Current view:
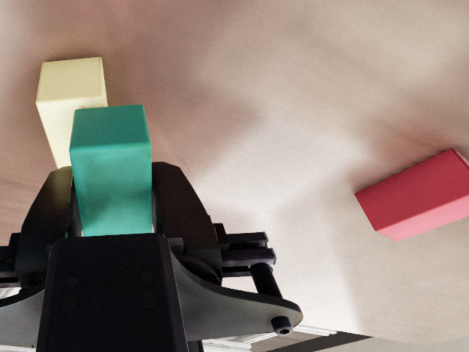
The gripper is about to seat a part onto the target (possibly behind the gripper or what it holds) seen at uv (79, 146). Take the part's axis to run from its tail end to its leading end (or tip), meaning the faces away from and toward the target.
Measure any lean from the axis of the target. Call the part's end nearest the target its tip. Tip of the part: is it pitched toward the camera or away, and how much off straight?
Away, 13.8°
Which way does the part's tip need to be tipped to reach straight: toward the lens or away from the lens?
Toward the lens, by 13.8°.
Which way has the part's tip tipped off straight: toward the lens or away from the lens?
Away from the lens, by 13.8°.
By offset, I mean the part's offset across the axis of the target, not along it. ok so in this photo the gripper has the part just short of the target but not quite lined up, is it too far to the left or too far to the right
too far to the right
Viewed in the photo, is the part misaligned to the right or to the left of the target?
Right
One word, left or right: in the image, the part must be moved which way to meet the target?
left
